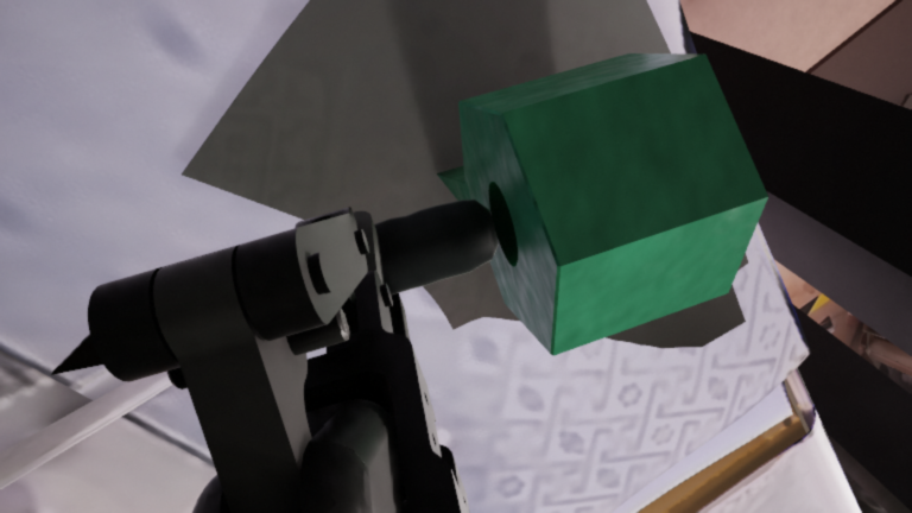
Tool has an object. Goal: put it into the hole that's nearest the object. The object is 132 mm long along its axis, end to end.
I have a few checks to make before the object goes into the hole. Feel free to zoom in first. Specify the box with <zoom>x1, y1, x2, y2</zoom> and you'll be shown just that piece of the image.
<zoom>360, 130, 550, 320</zoom>
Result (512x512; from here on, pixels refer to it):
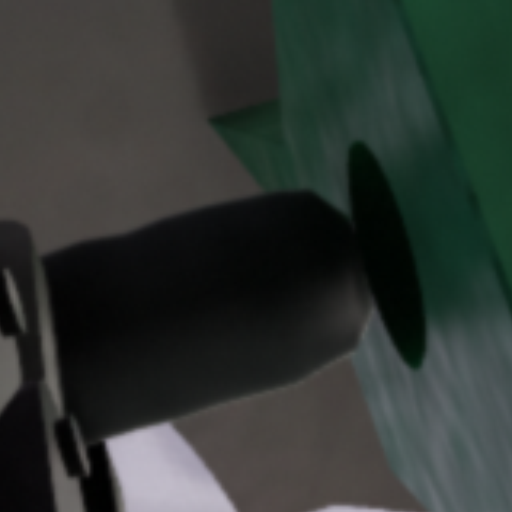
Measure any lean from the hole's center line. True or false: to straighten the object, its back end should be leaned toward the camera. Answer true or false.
true
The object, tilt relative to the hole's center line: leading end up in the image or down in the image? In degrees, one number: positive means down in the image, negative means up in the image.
2.0
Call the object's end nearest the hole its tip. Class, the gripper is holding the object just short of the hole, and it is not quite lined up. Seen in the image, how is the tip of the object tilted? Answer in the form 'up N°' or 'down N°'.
down 2.0°
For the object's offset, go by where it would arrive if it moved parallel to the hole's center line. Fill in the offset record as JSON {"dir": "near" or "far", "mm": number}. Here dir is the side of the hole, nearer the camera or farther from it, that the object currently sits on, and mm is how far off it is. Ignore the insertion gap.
{"dir": "far", "mm": 6.2}
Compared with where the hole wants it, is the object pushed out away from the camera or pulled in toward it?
Pushed out
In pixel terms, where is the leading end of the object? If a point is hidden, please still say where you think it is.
(361, 266)
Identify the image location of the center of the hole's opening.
(385, 257)
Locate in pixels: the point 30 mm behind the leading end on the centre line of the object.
(91, 341)
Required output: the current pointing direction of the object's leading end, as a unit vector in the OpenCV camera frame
[0.96, -0.27, 0.05]
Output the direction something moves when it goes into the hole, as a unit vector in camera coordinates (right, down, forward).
[0.94, -0.30, 0.17]
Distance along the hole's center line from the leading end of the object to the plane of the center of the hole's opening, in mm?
1.3 mm
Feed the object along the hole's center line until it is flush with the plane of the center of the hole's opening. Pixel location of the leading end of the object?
(372, 262)
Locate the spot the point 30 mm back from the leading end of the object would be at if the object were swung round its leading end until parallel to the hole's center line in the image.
(94, 351)
